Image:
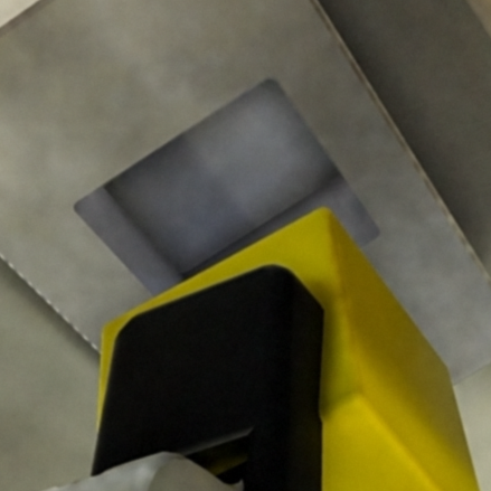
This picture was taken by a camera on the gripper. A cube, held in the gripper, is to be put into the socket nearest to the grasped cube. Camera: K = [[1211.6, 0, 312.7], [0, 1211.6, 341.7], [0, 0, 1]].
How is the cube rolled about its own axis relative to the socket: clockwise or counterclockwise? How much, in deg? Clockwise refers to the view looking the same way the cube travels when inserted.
counterclockwise, 1 deg

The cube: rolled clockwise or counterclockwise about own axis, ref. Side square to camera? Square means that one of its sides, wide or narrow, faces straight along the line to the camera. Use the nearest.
counterclockwise

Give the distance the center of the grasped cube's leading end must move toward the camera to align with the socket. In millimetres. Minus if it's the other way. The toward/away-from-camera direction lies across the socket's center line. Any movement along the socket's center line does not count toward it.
-2.0

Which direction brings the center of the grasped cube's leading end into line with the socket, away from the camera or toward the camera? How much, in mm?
away, 2.0 mm

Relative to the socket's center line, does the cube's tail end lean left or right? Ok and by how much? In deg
left, 9 deg

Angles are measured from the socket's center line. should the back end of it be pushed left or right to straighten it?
right
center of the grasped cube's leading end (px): (280, 346)
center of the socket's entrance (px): (233, 220)
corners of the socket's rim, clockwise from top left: (69, 206), (272, 73), (382, 234), (200, 346)
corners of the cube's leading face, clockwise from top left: (98, 323), (325, 199), (450, 367), (242, 467)
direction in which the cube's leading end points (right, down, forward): [-0.09, -0.66, 0.74]
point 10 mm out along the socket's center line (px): (248, 262)
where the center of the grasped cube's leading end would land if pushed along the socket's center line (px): (232, 208)
